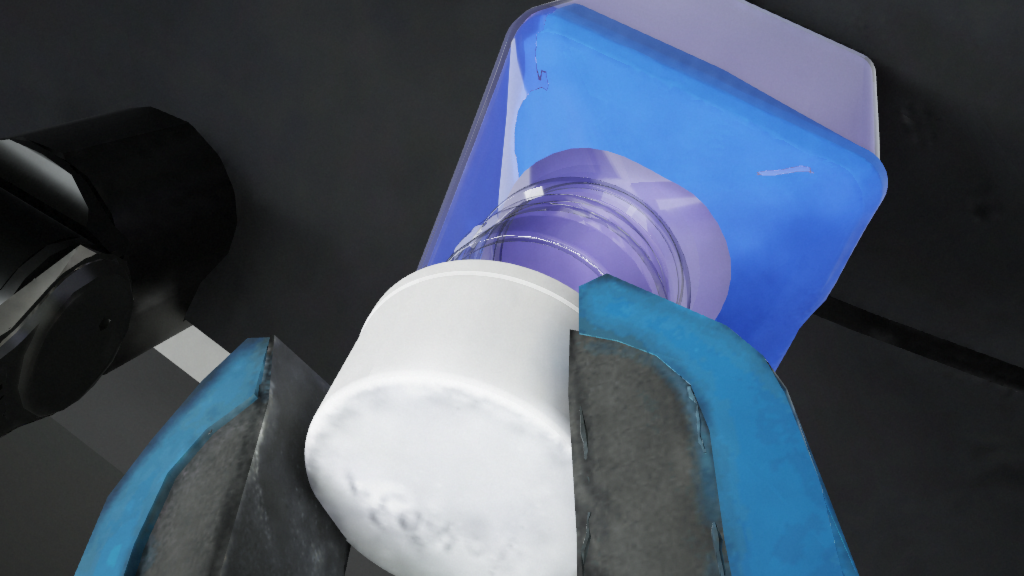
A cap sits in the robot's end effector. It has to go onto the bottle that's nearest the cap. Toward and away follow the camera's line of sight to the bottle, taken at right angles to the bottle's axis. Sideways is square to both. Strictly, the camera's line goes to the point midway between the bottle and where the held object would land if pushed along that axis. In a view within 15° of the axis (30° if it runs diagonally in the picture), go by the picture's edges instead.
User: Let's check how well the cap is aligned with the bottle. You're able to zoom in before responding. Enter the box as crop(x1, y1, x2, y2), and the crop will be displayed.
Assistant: crop(200, 40, 720, 560)
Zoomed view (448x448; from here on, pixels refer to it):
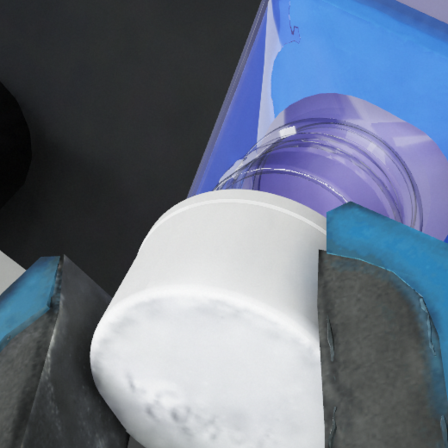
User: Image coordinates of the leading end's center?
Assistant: (257, 293)
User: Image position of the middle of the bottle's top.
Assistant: (282, 256)
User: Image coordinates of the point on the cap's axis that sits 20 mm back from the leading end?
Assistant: (221, 380)
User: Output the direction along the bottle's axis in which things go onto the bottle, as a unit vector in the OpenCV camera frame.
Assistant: [0.33, -0.34, 0.88]
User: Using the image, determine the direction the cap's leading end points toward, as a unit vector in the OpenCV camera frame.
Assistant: [0.25, -0.55, 0.80]
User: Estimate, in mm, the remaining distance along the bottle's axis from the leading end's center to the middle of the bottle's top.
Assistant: 10.0 mm
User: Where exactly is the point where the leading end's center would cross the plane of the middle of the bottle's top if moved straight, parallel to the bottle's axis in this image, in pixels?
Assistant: (276, 268)
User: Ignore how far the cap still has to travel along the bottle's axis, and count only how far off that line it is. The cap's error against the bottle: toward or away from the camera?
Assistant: Away
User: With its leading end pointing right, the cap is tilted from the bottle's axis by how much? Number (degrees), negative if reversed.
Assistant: -11
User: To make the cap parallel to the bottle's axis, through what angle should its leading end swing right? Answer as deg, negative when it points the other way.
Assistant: 11
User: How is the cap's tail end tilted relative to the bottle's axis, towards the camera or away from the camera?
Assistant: Away
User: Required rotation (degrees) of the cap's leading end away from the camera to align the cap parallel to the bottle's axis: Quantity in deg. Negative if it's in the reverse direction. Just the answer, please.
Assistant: 8
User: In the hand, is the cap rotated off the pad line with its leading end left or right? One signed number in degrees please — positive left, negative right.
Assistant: -5
